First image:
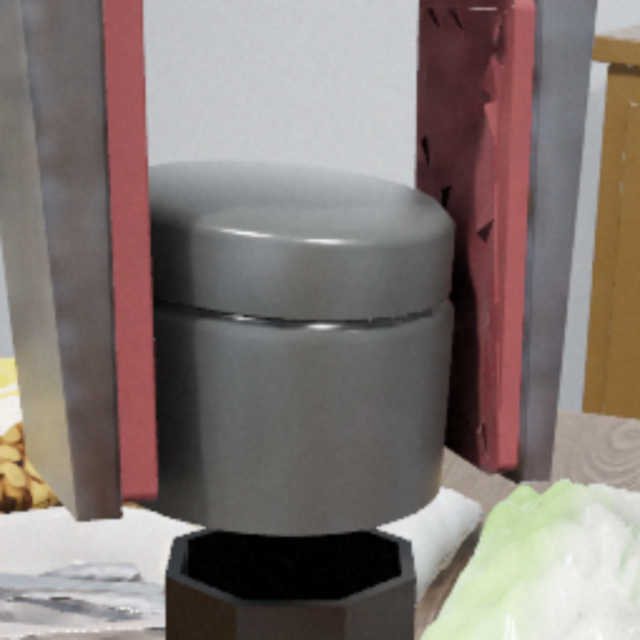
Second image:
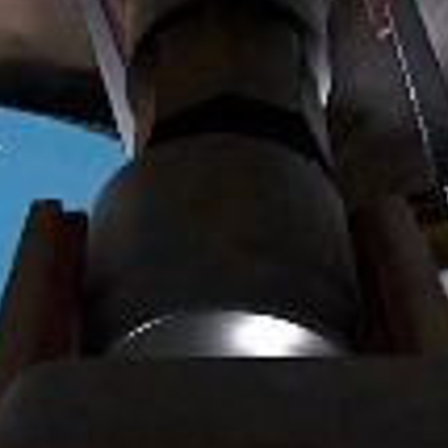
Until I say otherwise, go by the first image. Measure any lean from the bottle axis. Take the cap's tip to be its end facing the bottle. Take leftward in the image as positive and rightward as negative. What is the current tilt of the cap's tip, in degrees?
2°
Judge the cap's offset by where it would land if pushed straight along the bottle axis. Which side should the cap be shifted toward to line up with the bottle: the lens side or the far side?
the far side
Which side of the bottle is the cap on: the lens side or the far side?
the lens side
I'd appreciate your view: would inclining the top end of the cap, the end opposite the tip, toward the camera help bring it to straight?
No
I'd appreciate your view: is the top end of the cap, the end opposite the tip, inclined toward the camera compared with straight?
Yes
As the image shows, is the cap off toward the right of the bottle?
No
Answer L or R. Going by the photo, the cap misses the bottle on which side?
L
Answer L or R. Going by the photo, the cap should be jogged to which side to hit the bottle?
R
